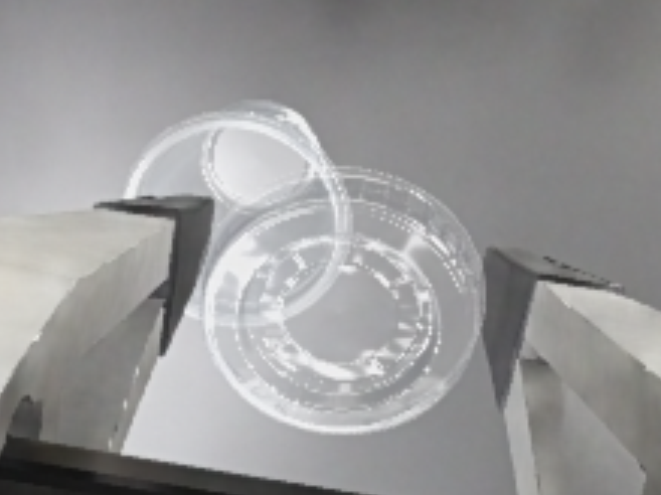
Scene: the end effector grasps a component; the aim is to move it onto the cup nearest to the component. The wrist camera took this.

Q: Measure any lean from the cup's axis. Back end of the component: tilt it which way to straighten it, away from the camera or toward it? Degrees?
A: Toward the camera, 4°
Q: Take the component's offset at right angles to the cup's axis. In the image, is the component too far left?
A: No
